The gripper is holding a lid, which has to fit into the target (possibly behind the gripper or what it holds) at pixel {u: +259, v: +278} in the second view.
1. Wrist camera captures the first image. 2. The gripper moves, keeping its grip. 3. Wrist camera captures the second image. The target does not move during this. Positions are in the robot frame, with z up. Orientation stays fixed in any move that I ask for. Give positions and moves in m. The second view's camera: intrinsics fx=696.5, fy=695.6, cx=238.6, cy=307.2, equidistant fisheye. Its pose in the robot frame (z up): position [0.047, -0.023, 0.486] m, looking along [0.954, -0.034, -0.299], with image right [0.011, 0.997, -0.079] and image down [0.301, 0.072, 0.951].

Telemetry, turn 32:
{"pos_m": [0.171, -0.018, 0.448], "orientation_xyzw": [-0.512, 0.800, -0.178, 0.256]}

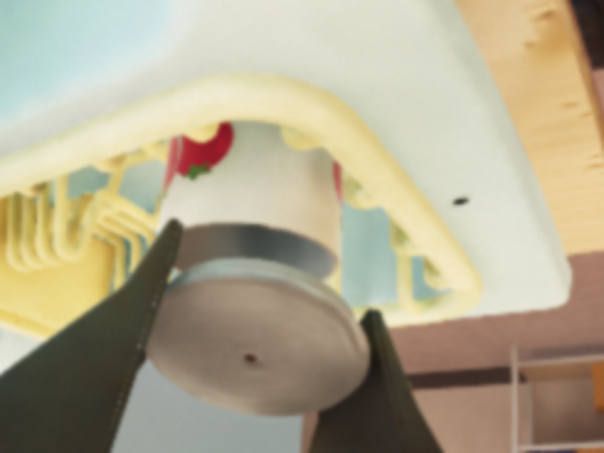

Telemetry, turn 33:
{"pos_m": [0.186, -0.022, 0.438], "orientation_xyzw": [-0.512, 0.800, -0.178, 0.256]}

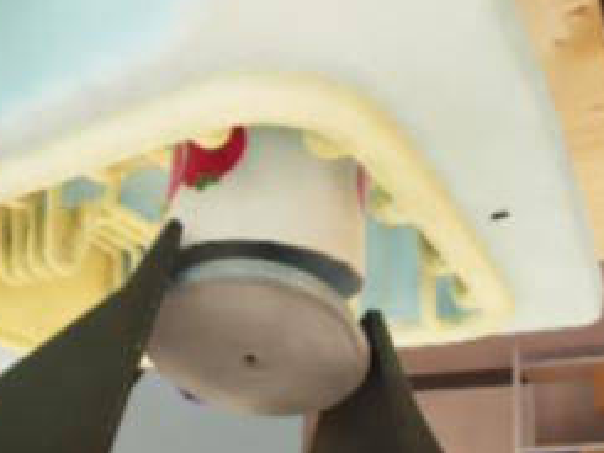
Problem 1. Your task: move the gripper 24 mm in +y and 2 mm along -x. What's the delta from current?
[-0.002, 0.024, 0.000]
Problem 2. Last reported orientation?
[-0.512, 0.800, -0.178, 0.256]
